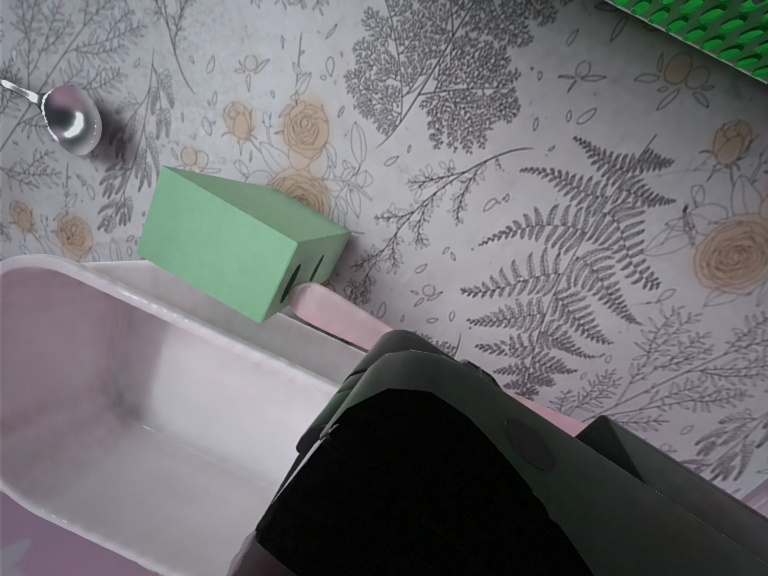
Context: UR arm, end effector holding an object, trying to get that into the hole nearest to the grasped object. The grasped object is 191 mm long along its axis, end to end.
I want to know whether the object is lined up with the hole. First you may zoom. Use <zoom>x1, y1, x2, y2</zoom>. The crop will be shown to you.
<zoom>270, 250, 390, 370</zoom>
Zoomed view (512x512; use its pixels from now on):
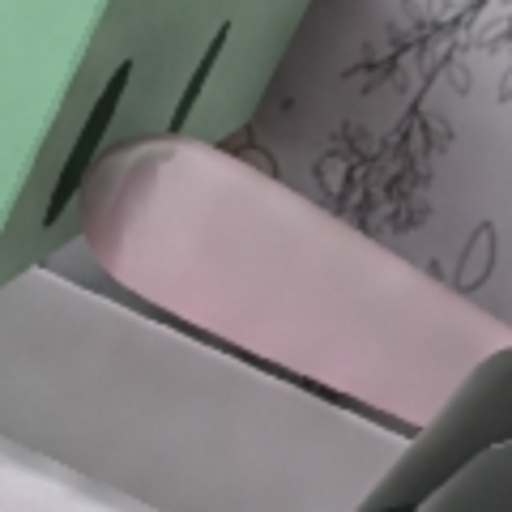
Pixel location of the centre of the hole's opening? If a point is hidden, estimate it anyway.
[86, 145]
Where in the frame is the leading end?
[83, 173]
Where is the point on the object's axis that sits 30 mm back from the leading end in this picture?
[379, 326]
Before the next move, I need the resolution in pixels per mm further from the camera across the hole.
3.0
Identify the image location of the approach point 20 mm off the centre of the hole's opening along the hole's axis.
[279, 255]
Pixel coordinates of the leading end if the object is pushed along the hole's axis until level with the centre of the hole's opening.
[72, 167]
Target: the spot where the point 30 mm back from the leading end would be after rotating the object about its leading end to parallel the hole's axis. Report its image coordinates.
[373, 338]
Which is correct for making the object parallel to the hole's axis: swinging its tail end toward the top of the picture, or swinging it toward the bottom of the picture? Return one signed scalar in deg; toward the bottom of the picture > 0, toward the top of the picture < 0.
+2.2
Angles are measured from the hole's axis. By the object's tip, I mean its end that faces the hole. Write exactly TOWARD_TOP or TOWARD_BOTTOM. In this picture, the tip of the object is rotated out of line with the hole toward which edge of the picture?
TOWARD_BOTTOM
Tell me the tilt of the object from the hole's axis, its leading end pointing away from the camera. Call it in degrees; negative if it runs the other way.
-2.6
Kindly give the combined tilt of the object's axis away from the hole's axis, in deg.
3.4°
